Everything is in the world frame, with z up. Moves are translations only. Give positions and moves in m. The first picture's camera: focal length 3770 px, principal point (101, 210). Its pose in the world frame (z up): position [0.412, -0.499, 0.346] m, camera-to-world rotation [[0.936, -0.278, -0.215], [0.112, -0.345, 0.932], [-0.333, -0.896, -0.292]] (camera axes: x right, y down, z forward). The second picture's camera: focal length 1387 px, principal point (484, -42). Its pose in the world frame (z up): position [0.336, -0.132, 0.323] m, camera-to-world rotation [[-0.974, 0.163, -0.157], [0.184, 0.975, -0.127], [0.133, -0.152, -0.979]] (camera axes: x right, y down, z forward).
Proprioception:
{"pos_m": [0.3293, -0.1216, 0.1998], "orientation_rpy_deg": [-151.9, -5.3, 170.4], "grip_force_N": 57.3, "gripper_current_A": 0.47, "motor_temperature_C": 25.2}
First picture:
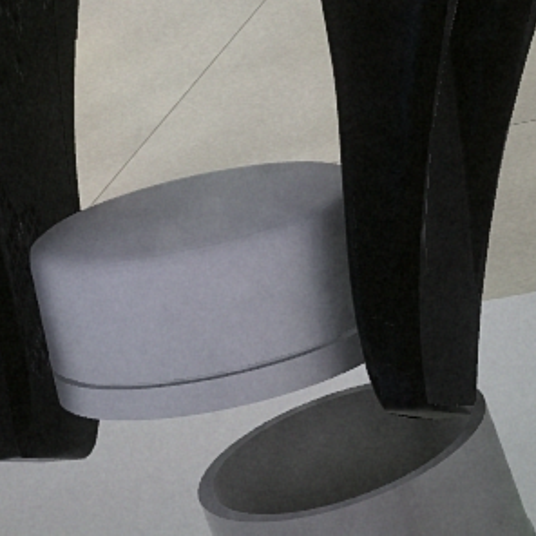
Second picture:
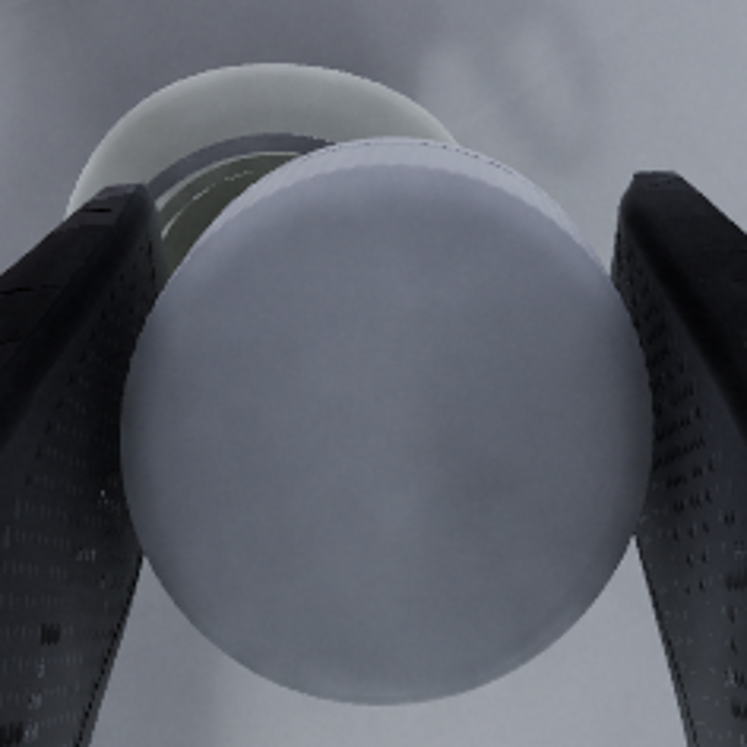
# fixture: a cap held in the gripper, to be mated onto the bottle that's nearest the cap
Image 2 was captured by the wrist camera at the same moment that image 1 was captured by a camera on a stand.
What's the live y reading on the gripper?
-0.1216
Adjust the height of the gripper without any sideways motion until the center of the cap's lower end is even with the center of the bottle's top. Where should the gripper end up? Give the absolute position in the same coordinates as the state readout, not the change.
[0.3293, -0.1216, 0.1884]
